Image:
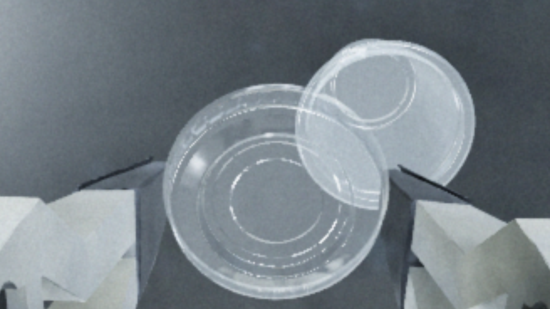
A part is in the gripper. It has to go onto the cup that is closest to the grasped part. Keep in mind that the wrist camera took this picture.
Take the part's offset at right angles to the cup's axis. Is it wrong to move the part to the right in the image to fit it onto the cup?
No
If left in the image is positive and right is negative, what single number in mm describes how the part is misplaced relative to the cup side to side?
+26 mm
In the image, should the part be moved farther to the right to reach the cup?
Yes
